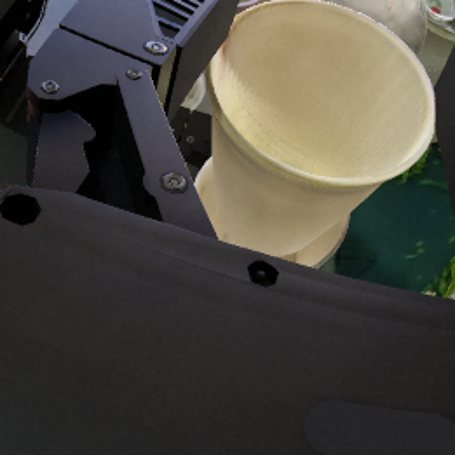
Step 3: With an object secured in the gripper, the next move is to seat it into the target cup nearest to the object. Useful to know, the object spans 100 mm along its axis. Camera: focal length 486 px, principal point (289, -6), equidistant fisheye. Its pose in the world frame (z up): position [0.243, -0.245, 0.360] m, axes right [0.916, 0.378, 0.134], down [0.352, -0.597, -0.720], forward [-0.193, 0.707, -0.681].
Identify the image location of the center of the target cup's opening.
(271, 203)

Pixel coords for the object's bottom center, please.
(269, 207)

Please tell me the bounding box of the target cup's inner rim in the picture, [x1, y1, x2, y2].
[194, 138, 345, 275]

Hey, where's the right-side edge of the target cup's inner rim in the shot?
(345, 221)

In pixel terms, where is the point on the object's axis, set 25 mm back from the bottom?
(280, 183)

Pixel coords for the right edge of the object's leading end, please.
(321, 222)

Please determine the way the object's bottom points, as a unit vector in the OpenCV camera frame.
[-0.22, 0.76, 0.62]

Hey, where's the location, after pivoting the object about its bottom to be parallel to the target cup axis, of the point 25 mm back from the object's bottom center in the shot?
(275, 187)

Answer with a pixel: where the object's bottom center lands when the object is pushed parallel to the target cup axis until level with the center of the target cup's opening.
(268, 210)

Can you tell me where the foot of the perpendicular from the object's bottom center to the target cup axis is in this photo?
(272, 200)

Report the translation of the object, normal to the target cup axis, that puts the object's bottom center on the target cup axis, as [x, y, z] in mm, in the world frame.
[-0.3, 4.1, 0.0]

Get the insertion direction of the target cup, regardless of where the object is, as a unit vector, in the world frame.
[0.00, 0.00, -1.00]

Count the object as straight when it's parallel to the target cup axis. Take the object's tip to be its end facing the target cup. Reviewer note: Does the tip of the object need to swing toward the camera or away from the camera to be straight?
The tip needs to swing 5° away from the camera.

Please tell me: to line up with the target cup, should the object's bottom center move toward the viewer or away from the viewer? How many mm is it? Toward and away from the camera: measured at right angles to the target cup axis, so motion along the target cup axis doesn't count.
4 mm away

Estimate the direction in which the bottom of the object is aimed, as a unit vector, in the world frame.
[-0.06, -0.10, -0.99]

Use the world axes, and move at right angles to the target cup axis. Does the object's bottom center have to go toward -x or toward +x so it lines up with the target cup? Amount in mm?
0 mm

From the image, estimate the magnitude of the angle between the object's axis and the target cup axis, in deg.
6
